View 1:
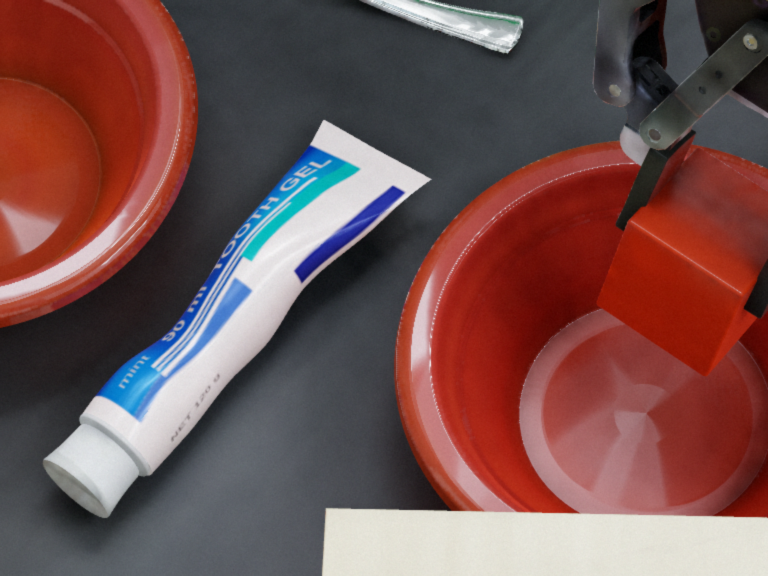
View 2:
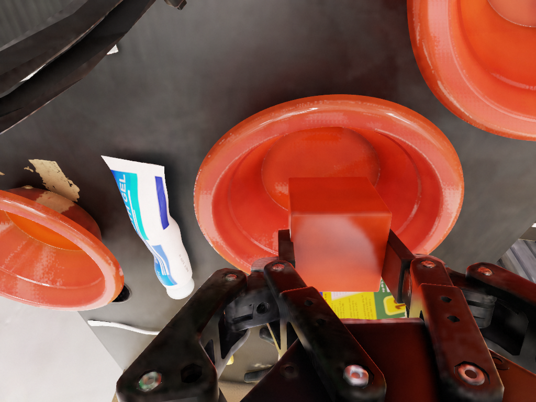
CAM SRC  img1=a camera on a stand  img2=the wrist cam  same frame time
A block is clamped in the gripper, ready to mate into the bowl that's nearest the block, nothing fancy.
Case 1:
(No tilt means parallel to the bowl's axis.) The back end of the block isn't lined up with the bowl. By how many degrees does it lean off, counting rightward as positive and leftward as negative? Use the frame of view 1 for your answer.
+11°

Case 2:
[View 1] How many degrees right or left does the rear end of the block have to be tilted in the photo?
11° left.

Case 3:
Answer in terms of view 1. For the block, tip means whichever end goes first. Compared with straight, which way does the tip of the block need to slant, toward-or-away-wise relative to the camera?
Away from the camera

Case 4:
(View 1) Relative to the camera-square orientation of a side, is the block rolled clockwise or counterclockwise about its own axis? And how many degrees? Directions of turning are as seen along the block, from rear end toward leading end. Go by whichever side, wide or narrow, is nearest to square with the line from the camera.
clockwise, 14°

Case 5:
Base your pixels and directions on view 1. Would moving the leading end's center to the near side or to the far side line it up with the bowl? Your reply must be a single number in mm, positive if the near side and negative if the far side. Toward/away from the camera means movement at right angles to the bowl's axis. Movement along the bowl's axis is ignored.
17.0

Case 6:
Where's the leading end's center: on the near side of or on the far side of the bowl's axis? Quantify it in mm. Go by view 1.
far side, 17.0 mm
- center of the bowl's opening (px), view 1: x=650, y=354
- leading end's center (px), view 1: x=684, y=303
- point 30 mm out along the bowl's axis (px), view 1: x=654, y=316
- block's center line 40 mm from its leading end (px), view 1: x=715, y=230
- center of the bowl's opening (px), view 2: x=321, y=222
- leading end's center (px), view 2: x=325, y=211
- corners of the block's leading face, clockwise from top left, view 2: x=288, y=176, x=367, y=175, x=358, y=243, x=287, y=243
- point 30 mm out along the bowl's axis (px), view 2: x=323, y=258
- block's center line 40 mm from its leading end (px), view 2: x=335, y=249
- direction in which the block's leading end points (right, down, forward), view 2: [0.03, -0.44, 0.90]
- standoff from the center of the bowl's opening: 8.8 mm
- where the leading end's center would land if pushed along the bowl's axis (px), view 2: x=324, y=201
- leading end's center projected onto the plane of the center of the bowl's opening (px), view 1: x=682, y=314
